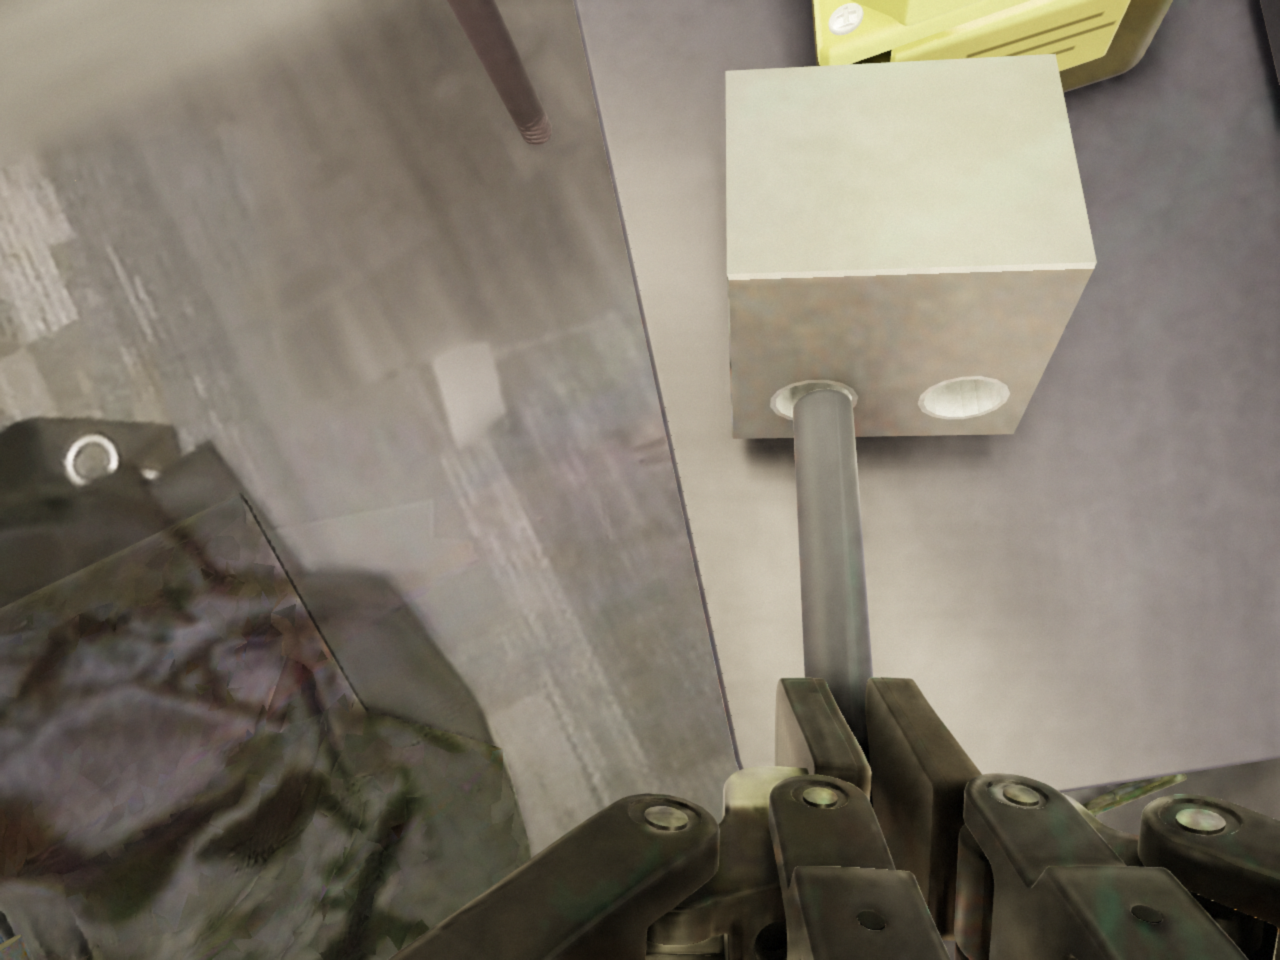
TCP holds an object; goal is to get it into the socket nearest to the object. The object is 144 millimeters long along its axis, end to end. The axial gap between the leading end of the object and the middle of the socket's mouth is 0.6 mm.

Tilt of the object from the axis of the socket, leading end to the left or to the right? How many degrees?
Left, 1°

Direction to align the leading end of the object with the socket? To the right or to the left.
Left

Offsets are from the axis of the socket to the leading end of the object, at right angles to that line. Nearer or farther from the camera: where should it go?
farther

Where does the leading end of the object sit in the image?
[822, 399]

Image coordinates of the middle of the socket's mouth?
[813, 401]

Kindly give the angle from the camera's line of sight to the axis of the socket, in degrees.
60°

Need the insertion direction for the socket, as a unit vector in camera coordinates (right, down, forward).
[0.03, -0.90, 0.43]

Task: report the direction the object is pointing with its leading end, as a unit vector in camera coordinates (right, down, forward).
[0.02, -0.89, 0.45]

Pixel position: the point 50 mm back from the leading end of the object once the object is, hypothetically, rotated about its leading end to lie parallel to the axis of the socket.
[835, 654]

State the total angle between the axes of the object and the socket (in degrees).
1°
